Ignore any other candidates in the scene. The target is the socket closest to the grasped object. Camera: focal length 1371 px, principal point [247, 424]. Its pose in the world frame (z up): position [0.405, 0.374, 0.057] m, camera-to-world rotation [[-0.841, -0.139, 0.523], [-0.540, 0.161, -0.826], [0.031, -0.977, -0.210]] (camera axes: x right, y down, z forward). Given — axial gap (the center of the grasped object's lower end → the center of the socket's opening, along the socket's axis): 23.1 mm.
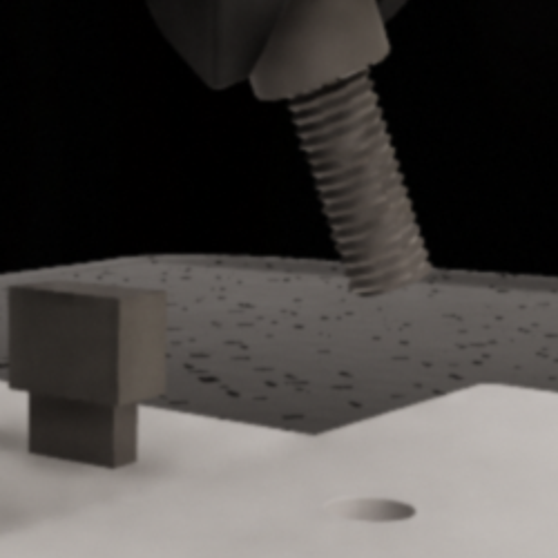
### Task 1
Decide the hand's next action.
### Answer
Swing the grasped object's back end 20° right and 10° to the far side, pivoting on its bottom. Move the grasped object 1 mm left and 1 mm to the far side. Then slide it straight in.
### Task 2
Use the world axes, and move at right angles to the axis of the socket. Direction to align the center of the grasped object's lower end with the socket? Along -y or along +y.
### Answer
-y
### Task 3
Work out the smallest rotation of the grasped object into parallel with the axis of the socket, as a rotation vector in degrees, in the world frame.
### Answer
[18, -14, 0]
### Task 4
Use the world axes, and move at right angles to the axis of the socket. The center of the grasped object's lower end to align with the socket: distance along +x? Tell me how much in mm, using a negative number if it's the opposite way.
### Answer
1
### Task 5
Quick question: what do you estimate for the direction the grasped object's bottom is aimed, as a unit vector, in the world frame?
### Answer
[-0.24, -0.31, -0.92]
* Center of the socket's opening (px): [369, 507]
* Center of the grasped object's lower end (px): [390, 279]
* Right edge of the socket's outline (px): [415, 510]
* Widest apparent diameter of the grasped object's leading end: 86 px
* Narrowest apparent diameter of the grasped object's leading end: 23 px
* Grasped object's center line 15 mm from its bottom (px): [341, 130]
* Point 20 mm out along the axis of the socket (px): [380, 309]
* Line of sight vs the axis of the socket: 75°
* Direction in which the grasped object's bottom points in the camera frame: [0.34, 0.88, 0.33]
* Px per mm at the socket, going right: 10.0
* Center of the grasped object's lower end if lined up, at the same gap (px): [381, 278]
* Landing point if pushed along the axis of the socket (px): [378, 511]
